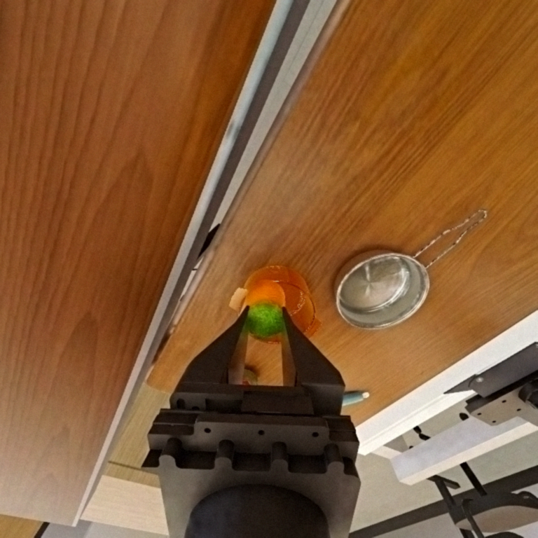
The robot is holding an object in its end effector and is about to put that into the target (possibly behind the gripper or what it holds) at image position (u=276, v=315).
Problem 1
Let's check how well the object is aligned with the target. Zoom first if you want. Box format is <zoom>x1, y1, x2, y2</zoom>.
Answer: <zoom>170, 170, 390, 390</zoom>
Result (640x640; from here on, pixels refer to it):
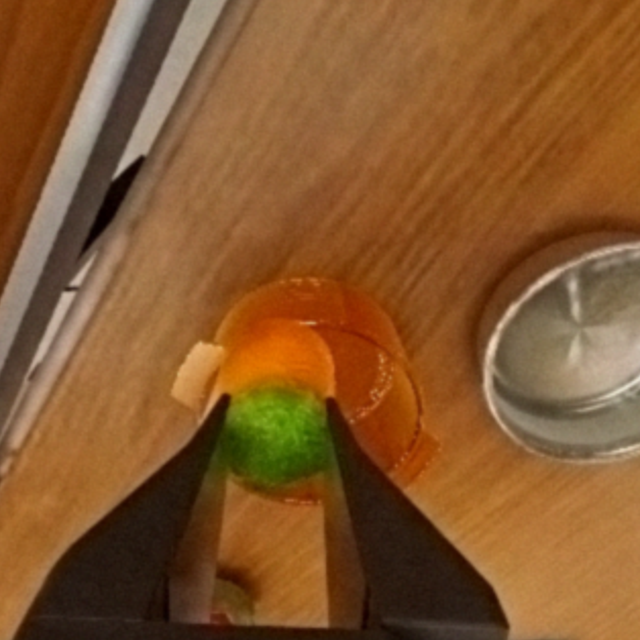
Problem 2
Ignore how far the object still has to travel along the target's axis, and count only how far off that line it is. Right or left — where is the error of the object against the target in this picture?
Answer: Left
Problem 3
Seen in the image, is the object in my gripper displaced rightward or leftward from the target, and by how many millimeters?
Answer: Leftward, 10.8 mm
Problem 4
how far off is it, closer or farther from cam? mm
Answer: closer, 26.4 mm
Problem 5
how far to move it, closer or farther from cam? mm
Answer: farther, 26.4 mm
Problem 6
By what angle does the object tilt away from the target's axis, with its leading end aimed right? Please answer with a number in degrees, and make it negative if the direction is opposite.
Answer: 0
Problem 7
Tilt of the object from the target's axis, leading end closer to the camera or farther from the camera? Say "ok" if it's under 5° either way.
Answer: Farther
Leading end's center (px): [277, 368]
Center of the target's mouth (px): [308, 422]
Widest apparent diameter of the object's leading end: 112 px
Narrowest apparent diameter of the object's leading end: 100 px
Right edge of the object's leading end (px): [334, 368]
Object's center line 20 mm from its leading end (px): [275, 398]
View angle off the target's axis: 39°
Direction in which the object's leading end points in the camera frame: [0.01, -0.31, 0.95]
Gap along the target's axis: 4.8 mm
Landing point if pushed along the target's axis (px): [278, 360]
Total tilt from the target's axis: 8°
